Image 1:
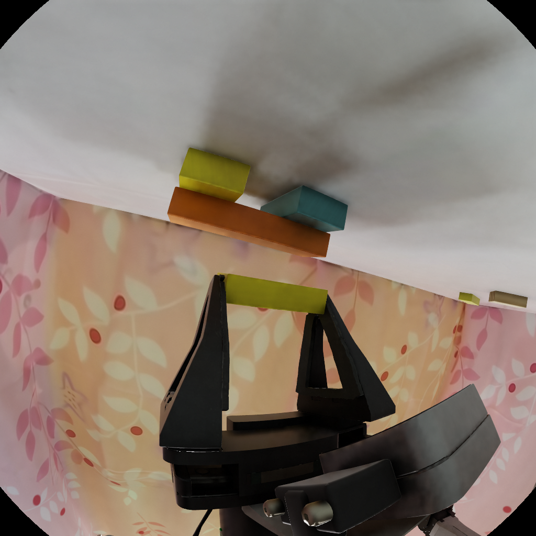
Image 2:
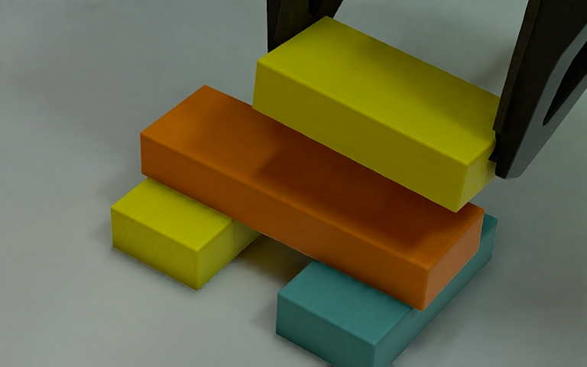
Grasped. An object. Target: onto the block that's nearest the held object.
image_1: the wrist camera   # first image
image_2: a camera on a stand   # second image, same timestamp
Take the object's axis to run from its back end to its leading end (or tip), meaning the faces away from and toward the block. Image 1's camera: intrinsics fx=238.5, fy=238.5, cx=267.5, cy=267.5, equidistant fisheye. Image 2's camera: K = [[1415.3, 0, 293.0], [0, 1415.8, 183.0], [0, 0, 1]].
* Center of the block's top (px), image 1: (246, 238)
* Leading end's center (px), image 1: (272, 281)
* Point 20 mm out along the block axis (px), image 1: (238, 273)
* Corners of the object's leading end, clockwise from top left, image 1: (217, 272), (227, 273), (328, 290), (303, 286)
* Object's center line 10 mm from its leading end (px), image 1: (269, 298)
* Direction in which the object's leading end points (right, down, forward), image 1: [0.16, -0.99, 0.06]
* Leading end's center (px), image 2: (383, 133)
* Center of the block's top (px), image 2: (307, 169)
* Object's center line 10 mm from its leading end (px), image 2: (389, 99)
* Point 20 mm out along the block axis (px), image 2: (311, 106)
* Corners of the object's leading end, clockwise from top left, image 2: (250, 108), (319, 61), (517, 157), (455, 214)
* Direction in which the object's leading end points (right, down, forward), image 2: [-0.11, 0.78, 0.61]
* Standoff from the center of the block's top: 19.9 mm
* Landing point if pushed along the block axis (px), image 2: (376, 196)
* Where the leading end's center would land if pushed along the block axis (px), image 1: (279, 247)
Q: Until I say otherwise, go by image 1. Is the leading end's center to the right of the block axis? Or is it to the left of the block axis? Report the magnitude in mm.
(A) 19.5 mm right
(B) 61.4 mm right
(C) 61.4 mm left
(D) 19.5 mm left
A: A
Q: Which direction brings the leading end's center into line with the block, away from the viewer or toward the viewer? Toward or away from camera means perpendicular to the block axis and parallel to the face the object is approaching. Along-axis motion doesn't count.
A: Toward
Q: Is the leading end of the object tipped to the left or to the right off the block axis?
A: Left
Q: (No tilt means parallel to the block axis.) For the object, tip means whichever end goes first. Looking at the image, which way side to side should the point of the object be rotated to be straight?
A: Right
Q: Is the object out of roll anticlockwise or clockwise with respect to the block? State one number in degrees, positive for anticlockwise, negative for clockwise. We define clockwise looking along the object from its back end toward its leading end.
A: -1
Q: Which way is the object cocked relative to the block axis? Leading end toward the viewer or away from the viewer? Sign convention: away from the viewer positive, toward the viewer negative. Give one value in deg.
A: +2
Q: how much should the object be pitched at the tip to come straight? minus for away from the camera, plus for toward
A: +2°
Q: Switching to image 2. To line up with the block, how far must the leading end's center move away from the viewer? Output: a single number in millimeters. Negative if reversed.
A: +8.6
